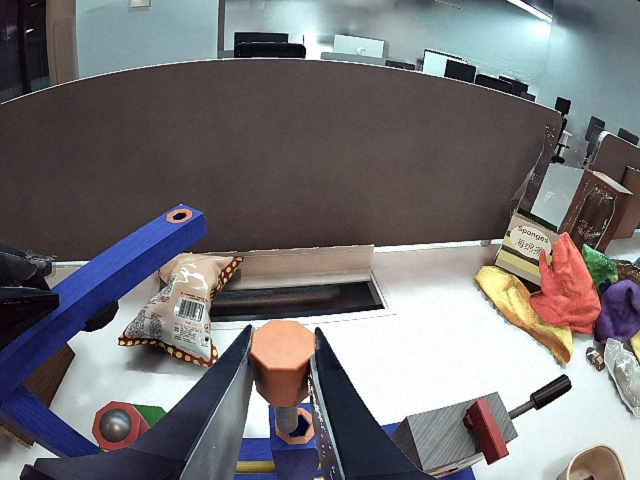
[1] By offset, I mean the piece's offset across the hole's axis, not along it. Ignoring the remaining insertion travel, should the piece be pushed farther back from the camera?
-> Yes.
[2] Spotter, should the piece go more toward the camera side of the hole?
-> No
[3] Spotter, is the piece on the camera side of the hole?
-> Yes
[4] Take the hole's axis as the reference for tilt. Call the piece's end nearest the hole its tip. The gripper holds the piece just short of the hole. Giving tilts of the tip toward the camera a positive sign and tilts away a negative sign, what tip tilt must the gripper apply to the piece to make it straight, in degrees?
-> -2°
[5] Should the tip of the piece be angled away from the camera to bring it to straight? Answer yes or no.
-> yes
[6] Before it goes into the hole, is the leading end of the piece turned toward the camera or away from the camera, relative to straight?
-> toward
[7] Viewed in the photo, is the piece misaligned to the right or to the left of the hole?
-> Left
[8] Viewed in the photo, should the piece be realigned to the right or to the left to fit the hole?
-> Right
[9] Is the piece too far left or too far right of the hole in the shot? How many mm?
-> Left, 4.2 mm
